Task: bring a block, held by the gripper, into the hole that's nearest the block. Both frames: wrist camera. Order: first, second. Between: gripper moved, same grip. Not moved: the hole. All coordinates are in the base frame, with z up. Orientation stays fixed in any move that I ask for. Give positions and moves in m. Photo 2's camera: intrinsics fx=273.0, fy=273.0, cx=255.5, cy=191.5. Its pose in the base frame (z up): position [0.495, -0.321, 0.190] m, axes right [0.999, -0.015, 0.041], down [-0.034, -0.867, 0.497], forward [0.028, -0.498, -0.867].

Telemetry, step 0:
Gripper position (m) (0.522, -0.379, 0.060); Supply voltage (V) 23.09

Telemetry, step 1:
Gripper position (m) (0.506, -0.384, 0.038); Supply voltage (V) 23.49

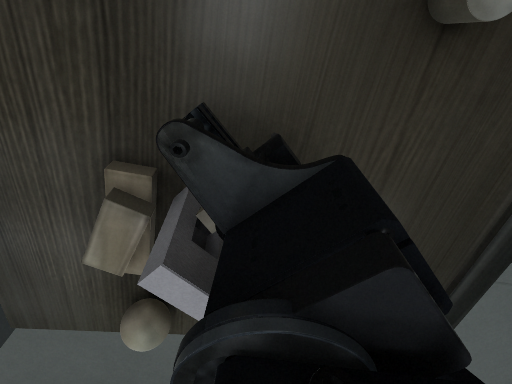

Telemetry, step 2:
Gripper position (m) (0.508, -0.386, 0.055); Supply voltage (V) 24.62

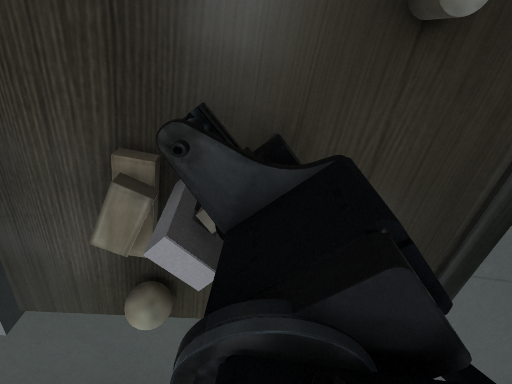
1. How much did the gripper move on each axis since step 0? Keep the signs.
(-0.014, -0.007, -0.005)
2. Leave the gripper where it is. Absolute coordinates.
(0.508, -0.386, 0.055)
